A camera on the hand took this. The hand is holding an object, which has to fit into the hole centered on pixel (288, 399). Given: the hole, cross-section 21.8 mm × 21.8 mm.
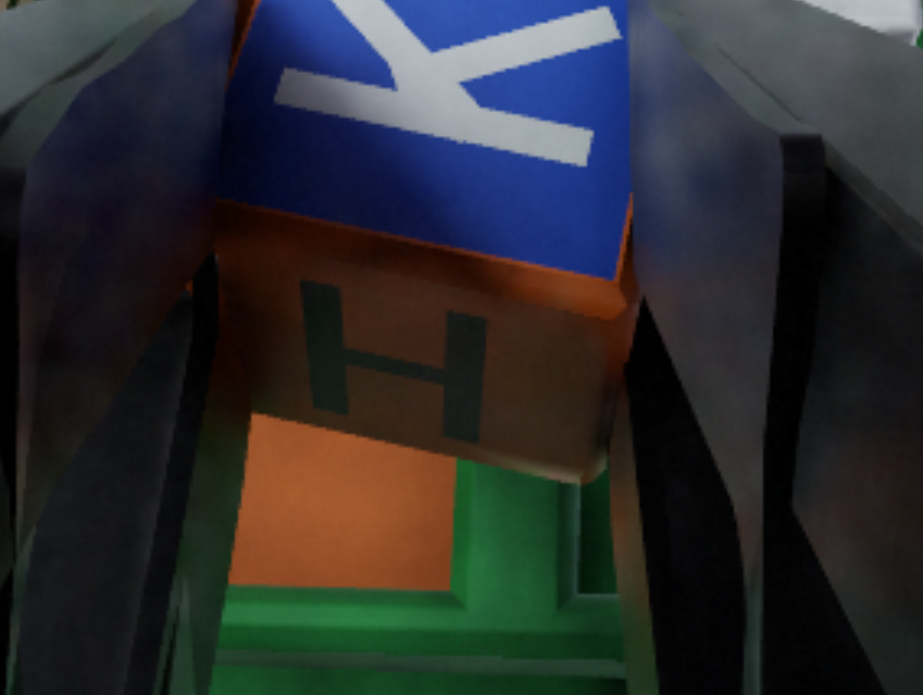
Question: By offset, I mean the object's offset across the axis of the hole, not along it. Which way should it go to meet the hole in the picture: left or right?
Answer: Left
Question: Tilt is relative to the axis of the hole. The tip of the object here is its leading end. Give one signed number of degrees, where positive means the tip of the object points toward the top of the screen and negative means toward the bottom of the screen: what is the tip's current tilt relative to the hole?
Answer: -10
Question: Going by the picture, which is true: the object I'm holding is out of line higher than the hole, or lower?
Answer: higher
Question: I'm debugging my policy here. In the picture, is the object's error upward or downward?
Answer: Upward
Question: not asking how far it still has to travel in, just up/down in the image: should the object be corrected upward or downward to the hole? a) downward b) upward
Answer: a
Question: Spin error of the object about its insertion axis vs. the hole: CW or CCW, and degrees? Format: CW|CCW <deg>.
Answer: CW 10
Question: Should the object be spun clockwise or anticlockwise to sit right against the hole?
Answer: anticlockwise
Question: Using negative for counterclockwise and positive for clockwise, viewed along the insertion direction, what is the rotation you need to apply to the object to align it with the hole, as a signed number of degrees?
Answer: -10°
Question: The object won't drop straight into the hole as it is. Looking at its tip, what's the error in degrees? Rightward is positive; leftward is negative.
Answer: -4°
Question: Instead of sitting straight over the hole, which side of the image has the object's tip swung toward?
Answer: Left
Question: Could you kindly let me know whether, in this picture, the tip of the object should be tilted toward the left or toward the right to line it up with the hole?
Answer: The tip should be tilted toward the right.
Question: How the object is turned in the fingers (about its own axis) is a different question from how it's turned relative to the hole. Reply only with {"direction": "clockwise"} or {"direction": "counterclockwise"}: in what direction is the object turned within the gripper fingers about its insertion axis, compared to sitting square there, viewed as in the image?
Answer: {"direction": "clockwise"}
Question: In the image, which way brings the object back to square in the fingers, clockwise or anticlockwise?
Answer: anticlockwise
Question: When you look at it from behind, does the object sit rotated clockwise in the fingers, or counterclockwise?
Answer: clockwise
